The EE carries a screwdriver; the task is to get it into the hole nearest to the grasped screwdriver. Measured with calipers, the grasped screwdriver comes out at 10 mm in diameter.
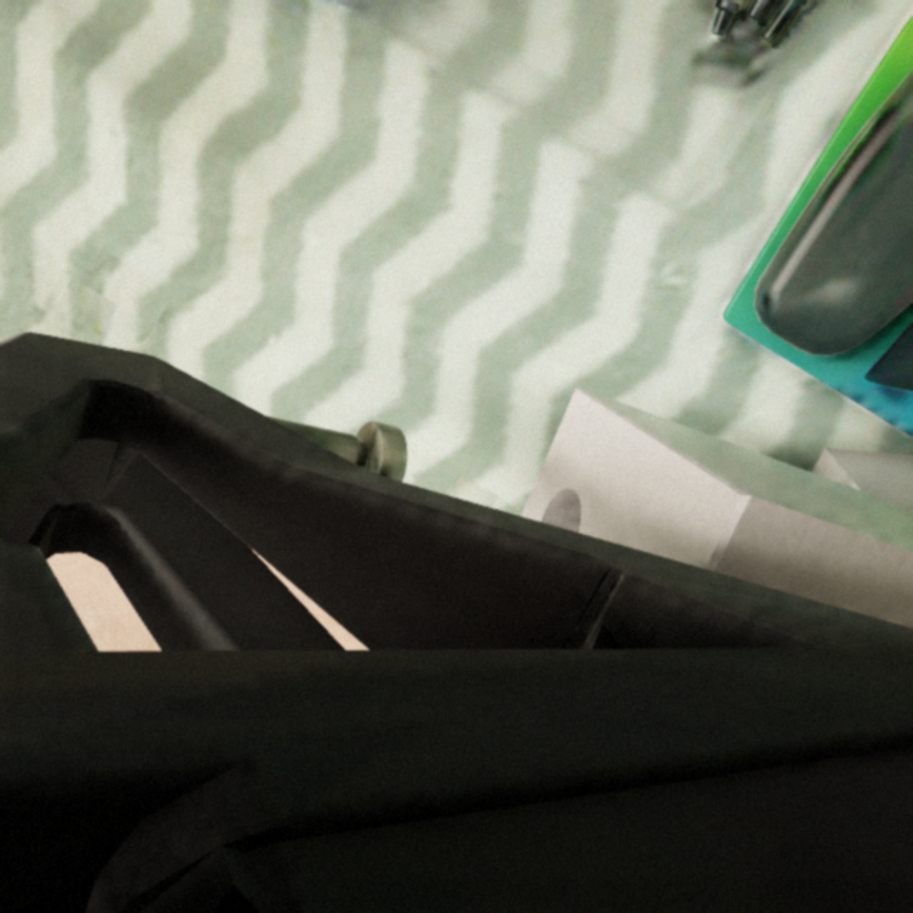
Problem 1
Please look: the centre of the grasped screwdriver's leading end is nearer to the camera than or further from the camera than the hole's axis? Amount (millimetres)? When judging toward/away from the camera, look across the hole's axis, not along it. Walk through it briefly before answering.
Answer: Leading end at [392, 466], hole at [558, 529]
Gap along the axis ≈ 24.5 mm
Pushed straight in, it lands at [559, 516]
Its miss has a component of 2.6 px further from the camera
Scale that way ≈ 3.39 px/mm
Offset = 2.6 / 3.39 = 0.8 mm
Answer: Further, 0.8 mm

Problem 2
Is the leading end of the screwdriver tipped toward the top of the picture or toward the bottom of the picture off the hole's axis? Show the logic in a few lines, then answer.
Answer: Leading end at [392, 466]
10 mm back along its center line: [319, 451]
If it were straight, that would be at [317, 443]
The difference has a component of 7.3 px toward the bottom of the picture
At about 8.24 px/mm, that's 7.3 / 8.24 = 0.9 mm
Its rear end leans asin(0.9 / 10) = 5° that way, so its leading end points toward the top of the picture
Answer: Up

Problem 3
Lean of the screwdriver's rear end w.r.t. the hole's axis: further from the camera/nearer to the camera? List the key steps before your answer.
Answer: If it were straight, the screwdriver would be seen about 75° from end-on
It's seen about 64° from end-on
Its rear end leans 75 - 64 = 11° nearer to the camera, so its leading end points further from the camera
Answer: Nearer

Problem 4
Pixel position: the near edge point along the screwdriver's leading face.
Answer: [410, 470]

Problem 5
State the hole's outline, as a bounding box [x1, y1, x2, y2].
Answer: [536, 488, 581, 570]

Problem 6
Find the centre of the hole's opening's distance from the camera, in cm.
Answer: 11.3 cm

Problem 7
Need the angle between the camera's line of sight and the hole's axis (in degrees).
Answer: 63 degrees

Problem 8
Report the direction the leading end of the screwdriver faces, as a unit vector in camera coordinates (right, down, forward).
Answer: [0.84, 0.18, 0.51]
